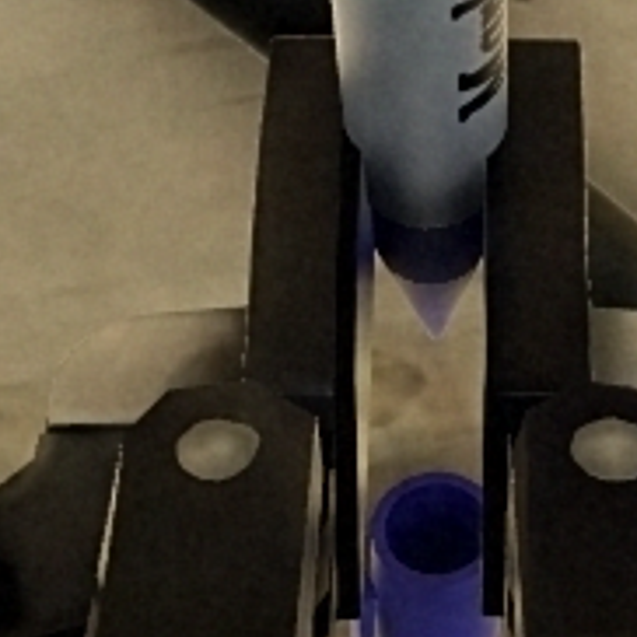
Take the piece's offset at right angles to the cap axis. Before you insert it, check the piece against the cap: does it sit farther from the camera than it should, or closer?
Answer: Farther
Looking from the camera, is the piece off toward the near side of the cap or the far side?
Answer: Far side
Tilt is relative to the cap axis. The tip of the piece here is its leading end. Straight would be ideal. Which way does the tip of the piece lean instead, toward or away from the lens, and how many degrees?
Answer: Away from the lens, 10°
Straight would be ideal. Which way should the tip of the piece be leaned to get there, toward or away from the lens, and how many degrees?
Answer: Toward the lens, 10°
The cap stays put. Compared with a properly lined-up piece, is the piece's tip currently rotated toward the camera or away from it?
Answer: The tip is rotated 10° away from the camera.
